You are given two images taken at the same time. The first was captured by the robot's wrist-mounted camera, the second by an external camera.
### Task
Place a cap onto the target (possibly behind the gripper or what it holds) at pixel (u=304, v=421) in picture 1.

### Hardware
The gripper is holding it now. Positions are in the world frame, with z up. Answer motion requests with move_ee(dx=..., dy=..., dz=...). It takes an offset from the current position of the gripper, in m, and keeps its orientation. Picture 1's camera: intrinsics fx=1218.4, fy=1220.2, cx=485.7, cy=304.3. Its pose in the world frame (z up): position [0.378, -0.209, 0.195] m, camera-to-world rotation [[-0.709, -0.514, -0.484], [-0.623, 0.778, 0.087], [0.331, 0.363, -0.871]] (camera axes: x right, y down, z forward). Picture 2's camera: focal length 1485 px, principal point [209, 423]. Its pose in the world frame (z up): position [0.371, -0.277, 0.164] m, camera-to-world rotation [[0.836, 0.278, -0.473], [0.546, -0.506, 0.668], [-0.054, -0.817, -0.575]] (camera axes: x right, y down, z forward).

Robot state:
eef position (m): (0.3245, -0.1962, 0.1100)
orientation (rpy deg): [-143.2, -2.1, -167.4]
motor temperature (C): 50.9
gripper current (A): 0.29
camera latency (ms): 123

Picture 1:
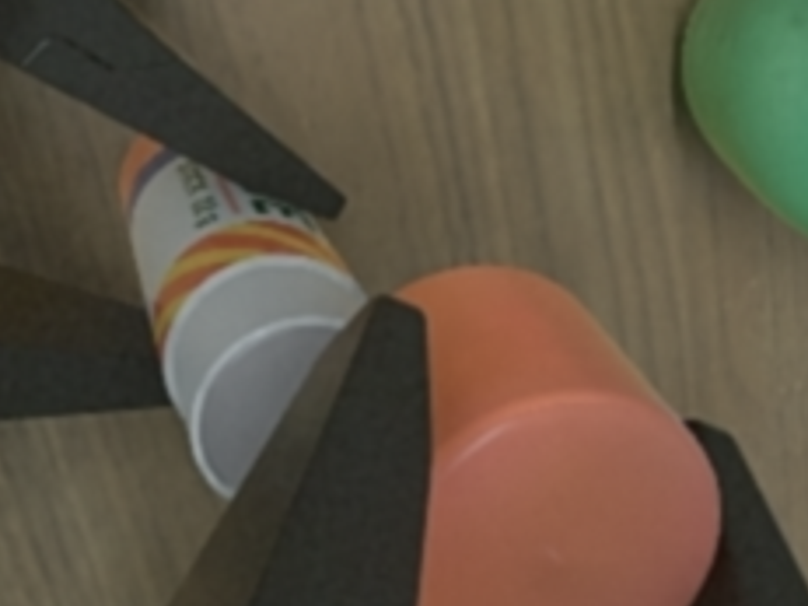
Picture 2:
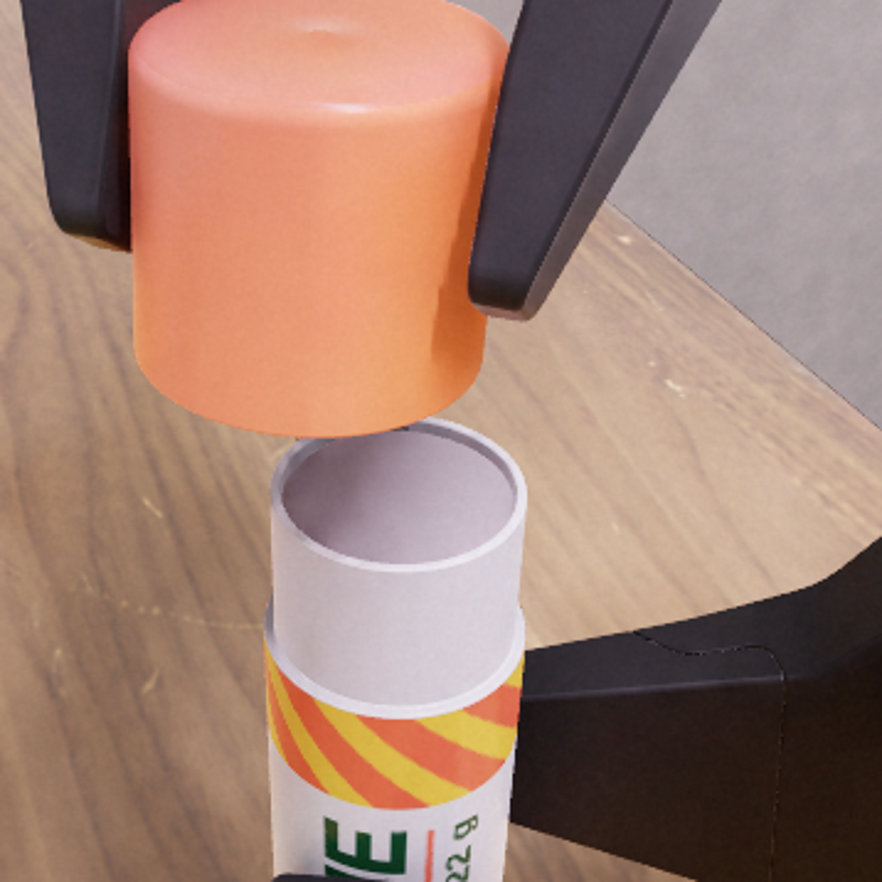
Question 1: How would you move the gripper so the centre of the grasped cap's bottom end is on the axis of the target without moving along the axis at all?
move_ee(dx=-0.0002, dy=0.0166, dz=0.0000)
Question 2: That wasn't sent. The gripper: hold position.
move_ee(dx=0.0000, dy=0.0000, dz=0.0000)
